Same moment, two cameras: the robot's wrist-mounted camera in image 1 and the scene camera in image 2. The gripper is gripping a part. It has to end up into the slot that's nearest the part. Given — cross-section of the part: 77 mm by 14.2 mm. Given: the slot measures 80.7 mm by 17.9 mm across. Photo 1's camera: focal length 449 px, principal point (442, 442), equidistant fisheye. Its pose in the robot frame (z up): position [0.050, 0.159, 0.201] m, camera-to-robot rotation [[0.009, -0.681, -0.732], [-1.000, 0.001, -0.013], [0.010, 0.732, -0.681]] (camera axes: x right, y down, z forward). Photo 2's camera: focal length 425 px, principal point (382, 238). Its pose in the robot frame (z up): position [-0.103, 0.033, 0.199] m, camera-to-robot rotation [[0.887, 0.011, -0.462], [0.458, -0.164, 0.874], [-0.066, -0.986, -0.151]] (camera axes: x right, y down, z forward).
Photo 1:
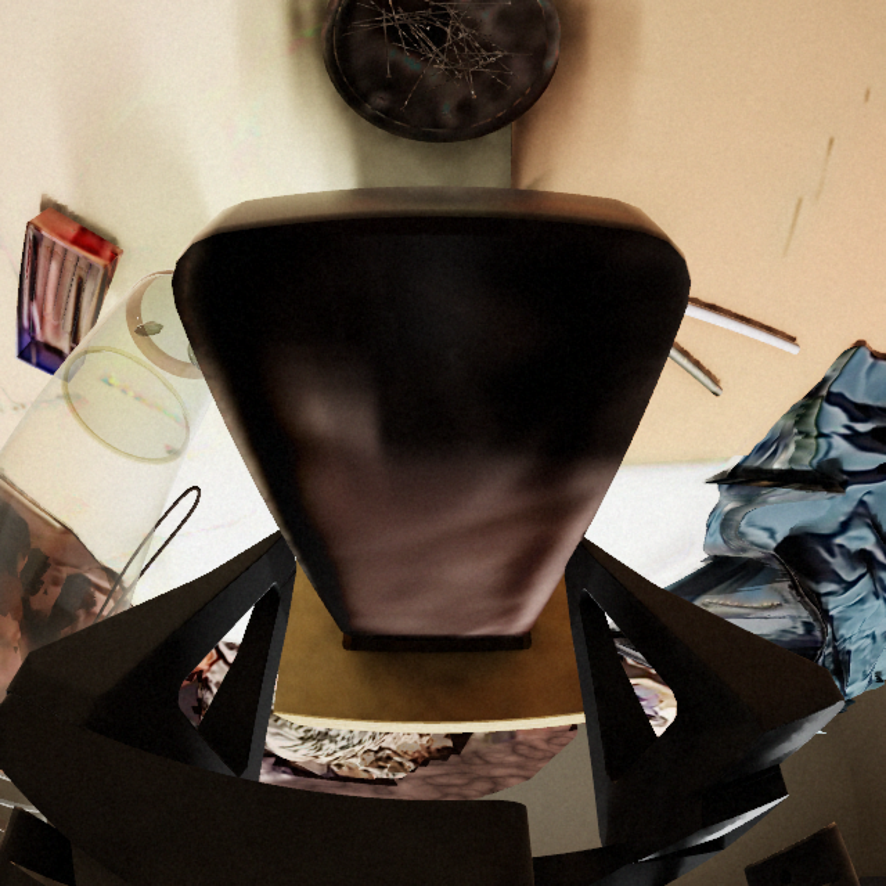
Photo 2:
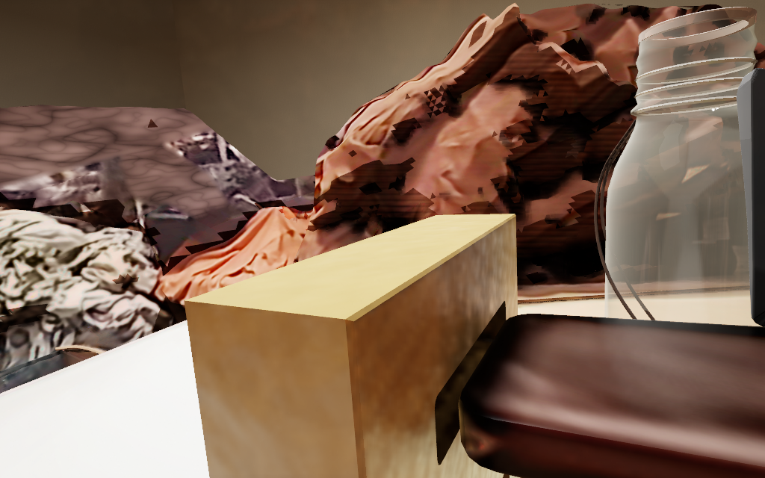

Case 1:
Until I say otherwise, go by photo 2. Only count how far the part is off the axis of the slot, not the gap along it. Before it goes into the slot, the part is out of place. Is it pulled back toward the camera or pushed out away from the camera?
Pushed out

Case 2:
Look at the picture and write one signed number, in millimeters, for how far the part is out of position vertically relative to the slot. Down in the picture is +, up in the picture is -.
+2 mm

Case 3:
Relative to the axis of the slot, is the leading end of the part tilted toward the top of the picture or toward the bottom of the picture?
down

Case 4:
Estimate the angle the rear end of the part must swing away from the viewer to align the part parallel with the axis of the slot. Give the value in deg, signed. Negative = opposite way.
1
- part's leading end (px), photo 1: (435, 627)
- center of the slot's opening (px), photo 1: (436, 632)
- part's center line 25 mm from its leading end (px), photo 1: (435, 607)
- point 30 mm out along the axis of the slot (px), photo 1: (436, 607)
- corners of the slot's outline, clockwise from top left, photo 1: (345, 611), (528, 611), (532, 649), (341, 649)
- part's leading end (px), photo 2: (486, 368)
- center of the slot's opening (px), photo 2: (480, 363)
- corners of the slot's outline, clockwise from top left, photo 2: (505, 298), (506, 341), (437, 470), (434, 400)
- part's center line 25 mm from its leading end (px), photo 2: (572, 379)
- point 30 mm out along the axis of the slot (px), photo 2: (584, 378)
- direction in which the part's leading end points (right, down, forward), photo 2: [-0.89, 0.02, 0.46]
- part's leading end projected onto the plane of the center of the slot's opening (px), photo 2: (480, 368)
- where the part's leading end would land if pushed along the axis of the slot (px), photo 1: (435, 628)

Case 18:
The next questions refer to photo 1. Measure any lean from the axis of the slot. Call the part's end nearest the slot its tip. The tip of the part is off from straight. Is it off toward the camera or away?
away

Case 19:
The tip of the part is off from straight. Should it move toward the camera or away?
toward

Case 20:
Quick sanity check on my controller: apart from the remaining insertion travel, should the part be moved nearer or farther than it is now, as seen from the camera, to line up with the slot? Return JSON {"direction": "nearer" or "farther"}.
{"direction": "nearer"}
